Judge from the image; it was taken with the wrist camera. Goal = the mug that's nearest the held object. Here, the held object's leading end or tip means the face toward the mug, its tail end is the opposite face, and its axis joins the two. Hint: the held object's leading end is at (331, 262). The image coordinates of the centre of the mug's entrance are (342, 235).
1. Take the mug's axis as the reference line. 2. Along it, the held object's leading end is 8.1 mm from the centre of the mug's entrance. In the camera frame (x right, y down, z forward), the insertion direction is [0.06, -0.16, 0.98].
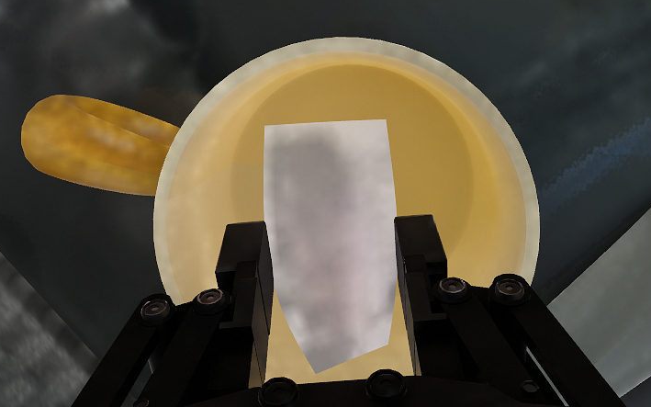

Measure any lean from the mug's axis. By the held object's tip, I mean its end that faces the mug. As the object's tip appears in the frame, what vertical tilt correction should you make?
Tip tilted up
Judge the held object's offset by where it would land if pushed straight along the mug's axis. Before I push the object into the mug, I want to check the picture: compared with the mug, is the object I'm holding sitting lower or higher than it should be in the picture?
lower
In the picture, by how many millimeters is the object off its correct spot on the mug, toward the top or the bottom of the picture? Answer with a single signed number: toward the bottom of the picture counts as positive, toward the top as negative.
+4 mm
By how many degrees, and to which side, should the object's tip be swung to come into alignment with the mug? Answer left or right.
2 degrees, right
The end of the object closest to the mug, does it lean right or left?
It leans left.
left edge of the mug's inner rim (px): (162, 232)
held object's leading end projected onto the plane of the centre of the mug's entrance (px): (333, 253)
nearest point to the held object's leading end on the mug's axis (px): (341, 243)
